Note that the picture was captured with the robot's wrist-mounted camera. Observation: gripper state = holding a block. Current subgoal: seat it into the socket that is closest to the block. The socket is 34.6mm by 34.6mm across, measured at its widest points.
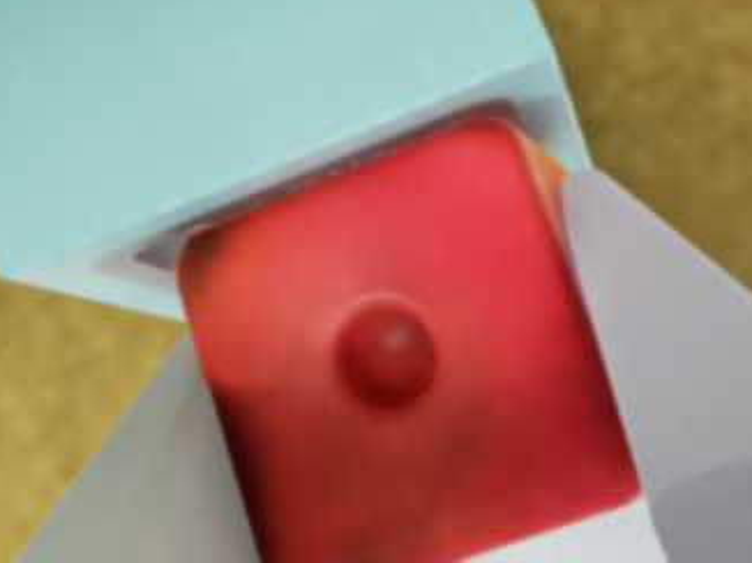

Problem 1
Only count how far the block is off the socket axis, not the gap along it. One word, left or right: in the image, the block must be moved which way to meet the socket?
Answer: left
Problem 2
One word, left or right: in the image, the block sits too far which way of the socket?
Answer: right
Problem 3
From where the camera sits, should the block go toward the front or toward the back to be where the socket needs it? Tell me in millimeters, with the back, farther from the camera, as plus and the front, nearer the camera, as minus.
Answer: +5 mm
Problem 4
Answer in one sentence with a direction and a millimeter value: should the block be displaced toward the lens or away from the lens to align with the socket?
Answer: It should be displaced 5 mm away from the lens.
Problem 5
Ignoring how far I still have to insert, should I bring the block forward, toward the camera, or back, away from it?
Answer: I should bring it back.
